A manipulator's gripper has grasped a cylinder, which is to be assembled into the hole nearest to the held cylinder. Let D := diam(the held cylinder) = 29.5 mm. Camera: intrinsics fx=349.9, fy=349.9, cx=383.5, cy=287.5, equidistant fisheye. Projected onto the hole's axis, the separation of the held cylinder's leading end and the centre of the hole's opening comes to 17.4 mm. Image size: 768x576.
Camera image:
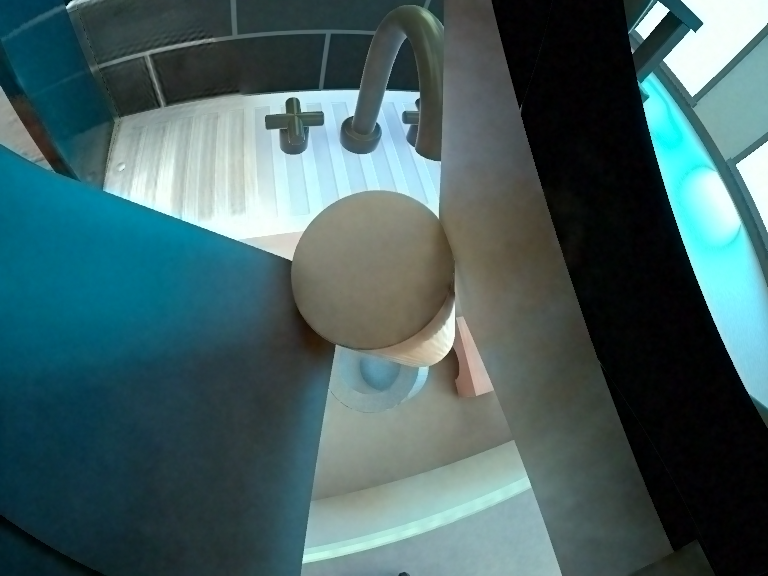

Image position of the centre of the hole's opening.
(369, 362)
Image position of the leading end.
(419, 332)
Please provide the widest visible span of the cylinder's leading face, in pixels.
70
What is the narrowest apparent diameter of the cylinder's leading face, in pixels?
68
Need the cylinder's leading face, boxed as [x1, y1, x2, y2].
[385, 298, 454, 367]
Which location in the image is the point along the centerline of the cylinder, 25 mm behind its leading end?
(412, 323)
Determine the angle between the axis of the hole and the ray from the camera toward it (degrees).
14
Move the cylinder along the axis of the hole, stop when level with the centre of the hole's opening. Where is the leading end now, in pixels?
(423, 336)
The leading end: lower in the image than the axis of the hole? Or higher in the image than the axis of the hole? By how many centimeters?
1.19 cm higher
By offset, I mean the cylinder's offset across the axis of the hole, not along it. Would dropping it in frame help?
Yes
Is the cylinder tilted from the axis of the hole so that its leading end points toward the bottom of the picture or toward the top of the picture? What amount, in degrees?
1 deg down
